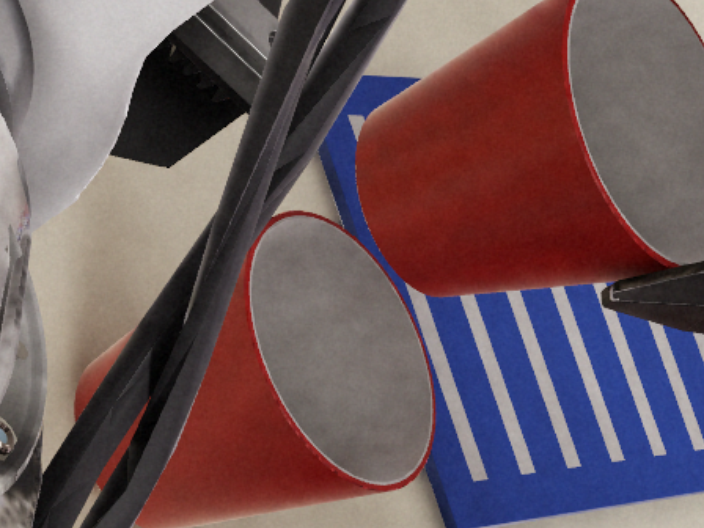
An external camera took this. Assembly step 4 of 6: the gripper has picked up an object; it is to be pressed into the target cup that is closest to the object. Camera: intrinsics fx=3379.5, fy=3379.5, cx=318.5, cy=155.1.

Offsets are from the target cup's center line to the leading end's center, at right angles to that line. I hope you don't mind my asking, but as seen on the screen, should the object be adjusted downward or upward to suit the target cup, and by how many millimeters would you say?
Downward, 18.3 mm

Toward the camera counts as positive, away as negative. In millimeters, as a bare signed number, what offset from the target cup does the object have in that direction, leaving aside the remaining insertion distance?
5.1

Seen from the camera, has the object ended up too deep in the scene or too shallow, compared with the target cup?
Too shallow

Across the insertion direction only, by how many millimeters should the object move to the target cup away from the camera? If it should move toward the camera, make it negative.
+5.1 mm

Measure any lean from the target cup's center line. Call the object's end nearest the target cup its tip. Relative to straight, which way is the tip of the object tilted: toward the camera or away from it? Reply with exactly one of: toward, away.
away

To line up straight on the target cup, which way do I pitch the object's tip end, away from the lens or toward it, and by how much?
Toward the lens, 3°

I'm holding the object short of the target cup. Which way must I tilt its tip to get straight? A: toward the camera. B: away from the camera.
A

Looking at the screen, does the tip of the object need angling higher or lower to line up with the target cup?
Lower
